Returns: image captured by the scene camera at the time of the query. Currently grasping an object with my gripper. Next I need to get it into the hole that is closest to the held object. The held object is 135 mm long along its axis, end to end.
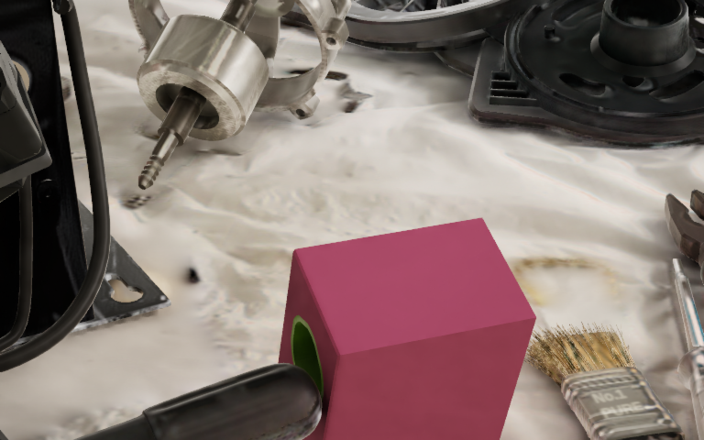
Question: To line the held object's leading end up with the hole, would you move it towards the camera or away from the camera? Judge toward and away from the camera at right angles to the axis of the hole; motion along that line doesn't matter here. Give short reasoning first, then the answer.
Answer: Leading end at [315, 391], hole at [306, 364]
Gap along the axis ≈ 1.4 mm
Pushed straight in, it lands at [321, 390]
Its miss has a component of 9.1 px towards the camera
Scale that way ≈ 1.08 px/mm
Offset = 9.1 / 1.08 = 8.4 mm
So: Away
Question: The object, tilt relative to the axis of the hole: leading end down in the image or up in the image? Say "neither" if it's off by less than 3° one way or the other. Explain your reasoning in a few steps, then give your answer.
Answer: Leading end at [315, 391]
30 mm back along its center line: [202, 432]
If it were straight, that would be at [199, 414]
The difference has a component of 18.4 px down in the image
At about 4.11 px/mm, that's 18.4 / 4.11 = 4.5 mm
Its rear end leans asin(4.5 / 30) = 9° that way, so its leading end points up in the image
So: Up
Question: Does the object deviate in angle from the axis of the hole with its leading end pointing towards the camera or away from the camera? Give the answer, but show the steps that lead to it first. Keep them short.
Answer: If it were straight, the object would be seen about 74° from end-on
It's seen about 79° from end-on
Its rear end leans 79 - 74 = 5° away from the camera, so its leading end points towards the camera
So: Towards
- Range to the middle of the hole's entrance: 41.1 cm
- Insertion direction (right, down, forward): [0.94, -0.15, 0.31]
